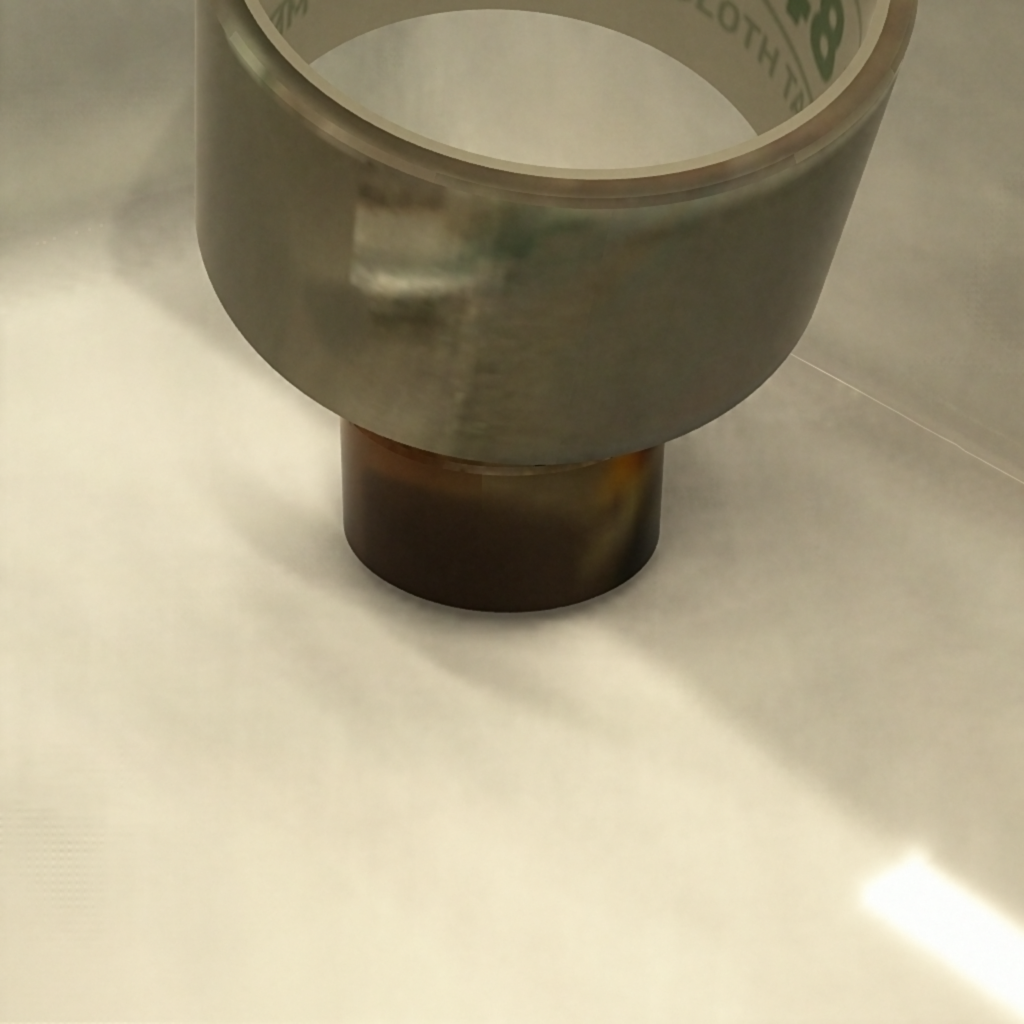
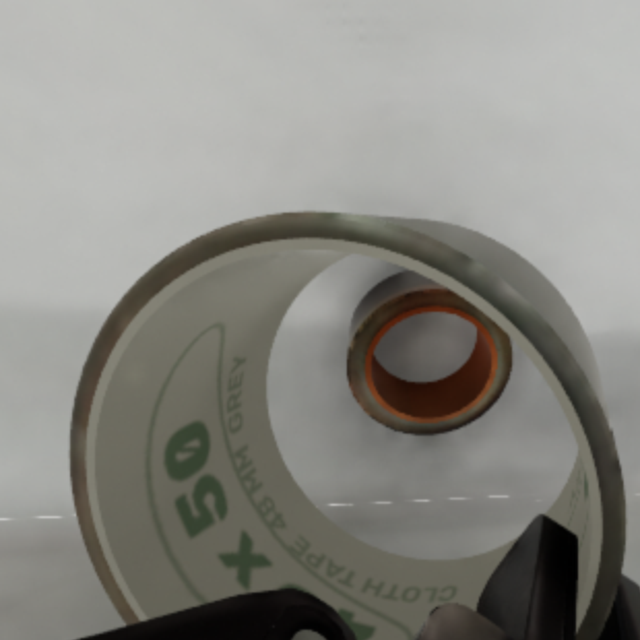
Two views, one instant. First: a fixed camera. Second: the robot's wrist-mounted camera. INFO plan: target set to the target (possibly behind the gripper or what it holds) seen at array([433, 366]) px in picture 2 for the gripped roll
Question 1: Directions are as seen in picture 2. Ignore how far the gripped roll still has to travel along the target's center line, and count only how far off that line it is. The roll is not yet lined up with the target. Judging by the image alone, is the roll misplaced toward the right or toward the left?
Toward the left
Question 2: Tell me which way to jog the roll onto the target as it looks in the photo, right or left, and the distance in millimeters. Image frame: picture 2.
Right, 5.6 millimeters
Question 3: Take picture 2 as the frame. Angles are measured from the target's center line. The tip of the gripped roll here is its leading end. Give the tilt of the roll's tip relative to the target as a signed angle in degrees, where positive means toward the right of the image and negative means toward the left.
+18°
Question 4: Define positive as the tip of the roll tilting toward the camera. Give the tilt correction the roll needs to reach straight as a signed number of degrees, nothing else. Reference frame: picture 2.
15
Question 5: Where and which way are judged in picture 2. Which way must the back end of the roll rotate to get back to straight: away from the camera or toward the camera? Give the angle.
Away from the camera, 15°
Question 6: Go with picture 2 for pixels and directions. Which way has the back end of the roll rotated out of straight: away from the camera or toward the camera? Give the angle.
Toward the camera, 15°
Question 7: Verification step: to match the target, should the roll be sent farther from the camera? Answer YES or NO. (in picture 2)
YES
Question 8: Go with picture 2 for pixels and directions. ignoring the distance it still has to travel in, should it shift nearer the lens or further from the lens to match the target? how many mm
further from the lens, 5.0 mm
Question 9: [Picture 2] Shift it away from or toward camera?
Away
